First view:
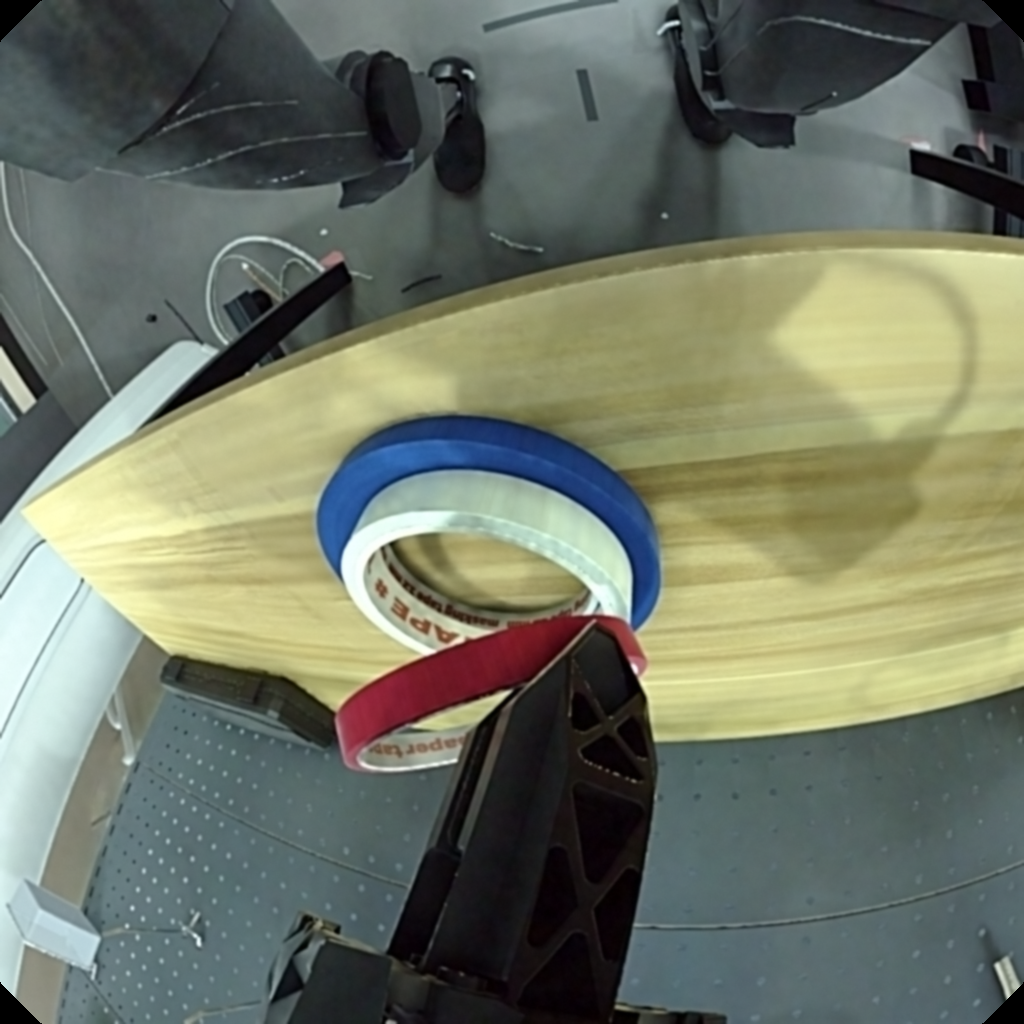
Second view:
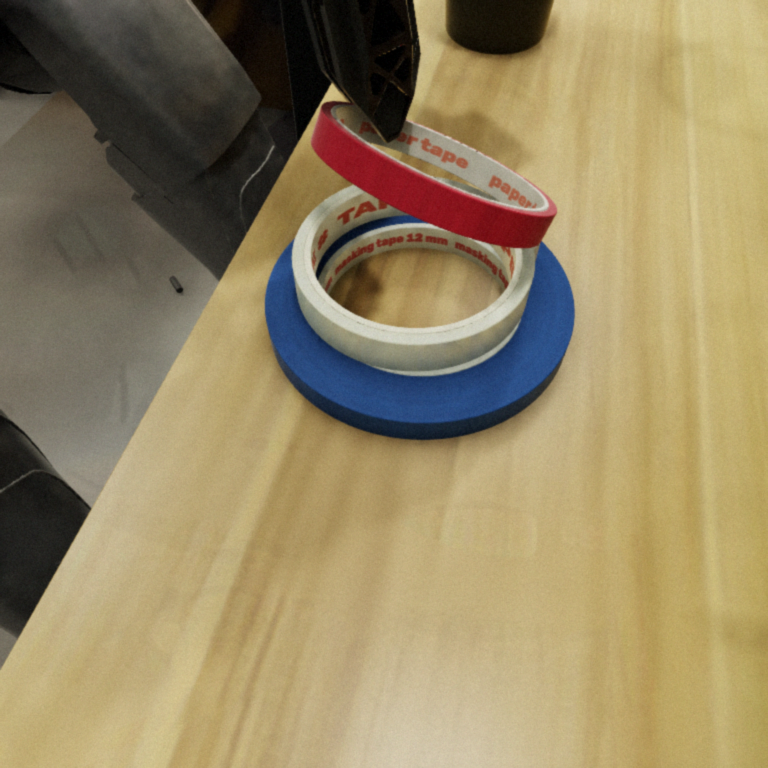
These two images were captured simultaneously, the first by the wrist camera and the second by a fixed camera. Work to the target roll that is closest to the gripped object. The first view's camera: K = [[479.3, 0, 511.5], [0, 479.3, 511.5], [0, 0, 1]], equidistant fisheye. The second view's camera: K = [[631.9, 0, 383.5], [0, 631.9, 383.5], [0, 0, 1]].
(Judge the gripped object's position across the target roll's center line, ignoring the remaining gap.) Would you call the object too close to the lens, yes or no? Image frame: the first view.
Yes
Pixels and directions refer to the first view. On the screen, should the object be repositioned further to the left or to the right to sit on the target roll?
It should be repositioned further to the left.
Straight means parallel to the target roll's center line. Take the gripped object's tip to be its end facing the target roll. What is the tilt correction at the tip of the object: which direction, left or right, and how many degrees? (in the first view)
Right, 30.2°
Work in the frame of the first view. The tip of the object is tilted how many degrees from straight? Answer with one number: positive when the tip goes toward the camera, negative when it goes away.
+3.0°
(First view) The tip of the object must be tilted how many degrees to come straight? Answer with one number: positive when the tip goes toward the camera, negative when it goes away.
-3.0°
